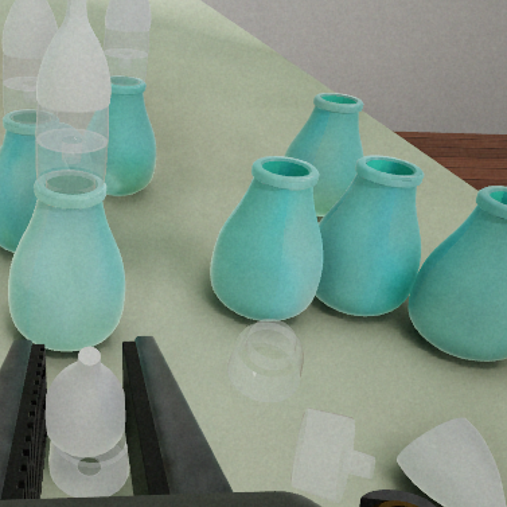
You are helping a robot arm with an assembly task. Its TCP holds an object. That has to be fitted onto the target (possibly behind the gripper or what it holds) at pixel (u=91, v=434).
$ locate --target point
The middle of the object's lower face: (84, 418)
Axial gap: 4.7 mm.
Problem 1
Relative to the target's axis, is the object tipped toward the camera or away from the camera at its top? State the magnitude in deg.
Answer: toward, 16°
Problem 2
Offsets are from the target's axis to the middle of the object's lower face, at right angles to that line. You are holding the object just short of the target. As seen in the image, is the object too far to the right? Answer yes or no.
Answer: No
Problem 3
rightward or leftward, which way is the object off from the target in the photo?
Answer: leftward
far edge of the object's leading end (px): (87, 382)
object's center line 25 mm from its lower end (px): (89, 358)
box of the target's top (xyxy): [51, 405, 131, 466]
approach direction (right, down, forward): [-0.05, 0.87, 0.49]
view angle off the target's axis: 43°
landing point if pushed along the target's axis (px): (84, 432)
